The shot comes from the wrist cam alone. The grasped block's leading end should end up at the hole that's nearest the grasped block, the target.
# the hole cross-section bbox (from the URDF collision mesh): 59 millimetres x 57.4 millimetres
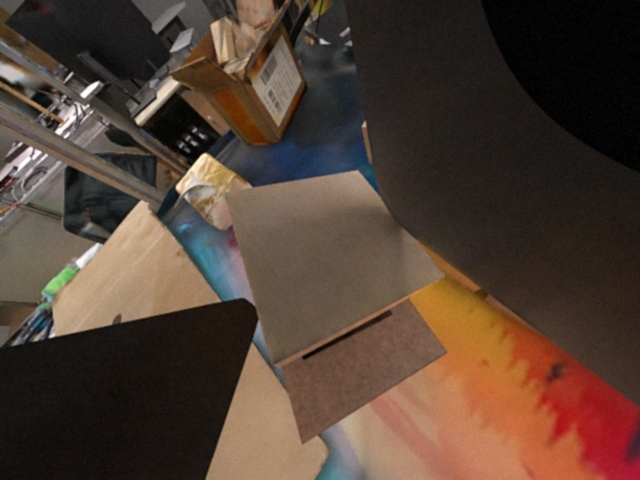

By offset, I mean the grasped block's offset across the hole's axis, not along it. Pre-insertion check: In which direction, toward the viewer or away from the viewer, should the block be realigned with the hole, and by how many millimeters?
Away from the viewer, 5.0 mm

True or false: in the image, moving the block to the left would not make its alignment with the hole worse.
False

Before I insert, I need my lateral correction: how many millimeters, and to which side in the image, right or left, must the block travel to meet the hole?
12.1 mm, right

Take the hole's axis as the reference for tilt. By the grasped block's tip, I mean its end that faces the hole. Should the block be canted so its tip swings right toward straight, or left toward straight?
Right
